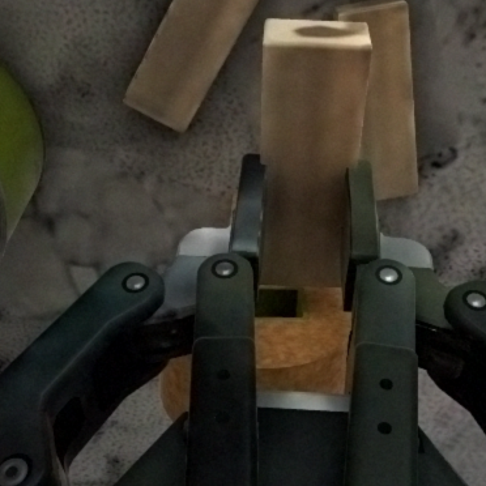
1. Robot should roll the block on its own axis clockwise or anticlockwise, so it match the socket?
anticlockwise
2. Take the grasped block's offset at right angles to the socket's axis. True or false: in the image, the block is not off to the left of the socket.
True
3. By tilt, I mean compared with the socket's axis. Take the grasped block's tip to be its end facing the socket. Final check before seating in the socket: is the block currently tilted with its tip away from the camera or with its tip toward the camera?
It is tilted with its tip 11° away from the camera.
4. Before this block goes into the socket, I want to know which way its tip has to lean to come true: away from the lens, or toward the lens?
Toward the lens
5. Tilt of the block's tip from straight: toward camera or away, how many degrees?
Away, 11°
